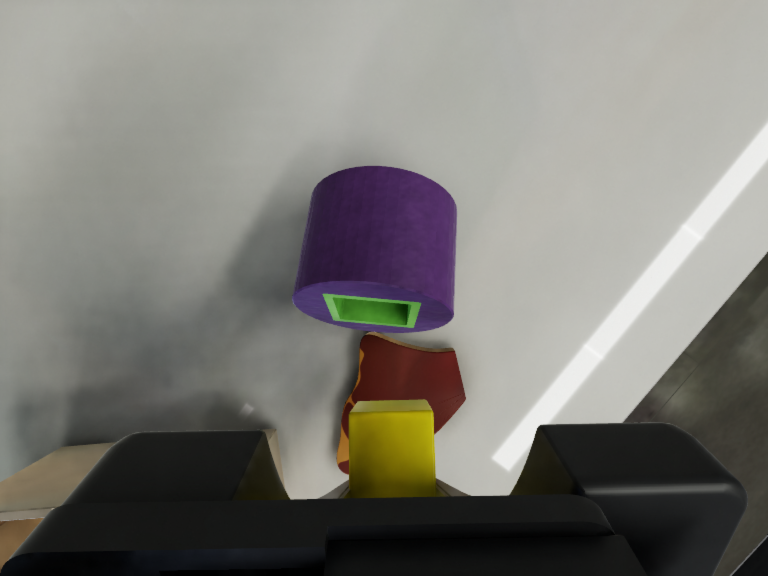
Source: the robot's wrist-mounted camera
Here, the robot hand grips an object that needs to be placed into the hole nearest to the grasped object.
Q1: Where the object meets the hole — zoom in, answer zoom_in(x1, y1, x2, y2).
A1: zoom_in(270, 170, 610, 510)
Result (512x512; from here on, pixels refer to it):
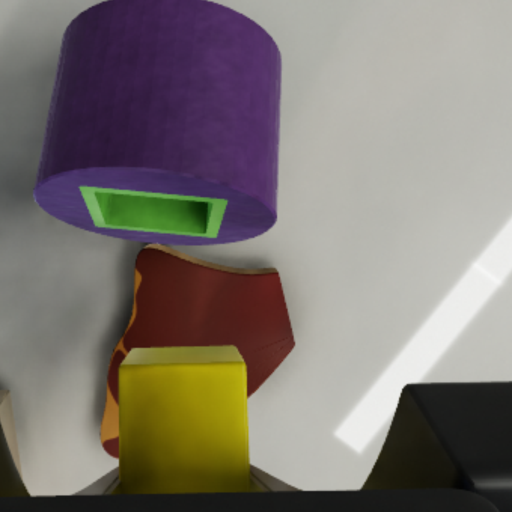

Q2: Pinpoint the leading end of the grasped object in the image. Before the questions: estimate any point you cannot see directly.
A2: (182, 354)

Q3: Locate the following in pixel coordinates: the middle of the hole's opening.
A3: (154, 214)

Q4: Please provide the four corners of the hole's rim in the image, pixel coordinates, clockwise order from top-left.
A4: (93, 191), (213, 202), (205, 234), (105, 224)

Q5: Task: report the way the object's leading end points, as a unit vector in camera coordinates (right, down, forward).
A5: [-0.03, -0.99, 0.16]

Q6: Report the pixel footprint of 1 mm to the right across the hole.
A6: 3.6

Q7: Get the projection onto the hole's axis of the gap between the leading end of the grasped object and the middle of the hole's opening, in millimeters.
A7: 36.1 mm

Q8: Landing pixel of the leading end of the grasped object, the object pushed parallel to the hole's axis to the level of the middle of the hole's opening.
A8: (194, 216)

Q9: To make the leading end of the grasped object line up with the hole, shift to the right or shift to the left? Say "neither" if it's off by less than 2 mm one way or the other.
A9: left

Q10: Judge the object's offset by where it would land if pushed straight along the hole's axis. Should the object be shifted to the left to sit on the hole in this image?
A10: Yes

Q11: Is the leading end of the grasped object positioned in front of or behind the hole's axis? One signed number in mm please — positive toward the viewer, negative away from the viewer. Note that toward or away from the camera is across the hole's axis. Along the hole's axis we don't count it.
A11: +2.0

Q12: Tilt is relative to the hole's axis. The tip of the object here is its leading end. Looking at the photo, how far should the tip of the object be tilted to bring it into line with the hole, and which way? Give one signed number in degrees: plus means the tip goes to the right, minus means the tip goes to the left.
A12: 7°

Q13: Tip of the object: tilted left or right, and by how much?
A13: Left by 7°

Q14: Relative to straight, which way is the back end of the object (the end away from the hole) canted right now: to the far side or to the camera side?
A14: Far side

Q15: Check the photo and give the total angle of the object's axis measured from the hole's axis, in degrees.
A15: 14°
